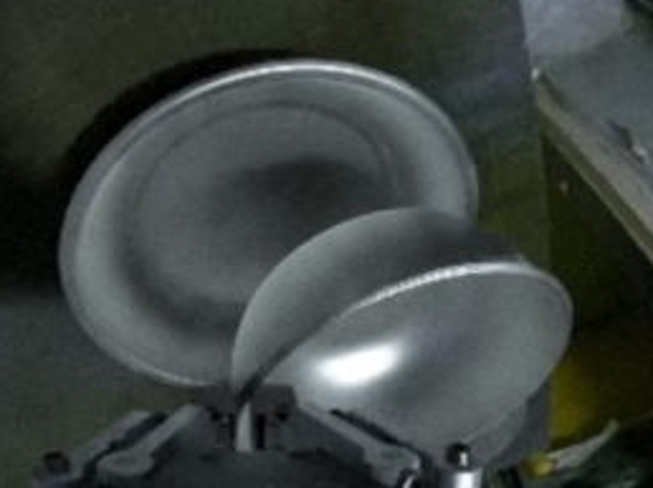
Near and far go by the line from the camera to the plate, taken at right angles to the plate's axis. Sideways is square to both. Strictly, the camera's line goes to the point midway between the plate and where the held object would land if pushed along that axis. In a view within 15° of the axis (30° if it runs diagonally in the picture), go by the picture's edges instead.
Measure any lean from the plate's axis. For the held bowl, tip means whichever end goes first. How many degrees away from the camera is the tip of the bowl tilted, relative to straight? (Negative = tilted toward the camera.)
-3.4°
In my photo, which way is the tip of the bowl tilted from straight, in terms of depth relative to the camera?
Toward the camera
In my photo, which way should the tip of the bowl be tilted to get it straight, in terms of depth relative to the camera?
Away from the camera
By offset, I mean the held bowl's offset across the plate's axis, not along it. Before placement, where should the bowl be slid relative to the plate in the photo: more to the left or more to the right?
It should be slid more to the left.
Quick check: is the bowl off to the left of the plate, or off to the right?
It's off to the right.
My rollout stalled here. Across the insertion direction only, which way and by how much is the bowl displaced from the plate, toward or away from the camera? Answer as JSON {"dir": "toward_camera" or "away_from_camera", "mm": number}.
{"dir": "away_from_camera", "mm": 13.8}
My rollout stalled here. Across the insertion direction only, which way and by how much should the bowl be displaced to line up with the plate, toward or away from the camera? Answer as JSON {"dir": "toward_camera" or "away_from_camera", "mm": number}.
{"dir": "toward_camera", "mm": 13.8}
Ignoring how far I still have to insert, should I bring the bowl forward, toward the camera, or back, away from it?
I should bring it forward.
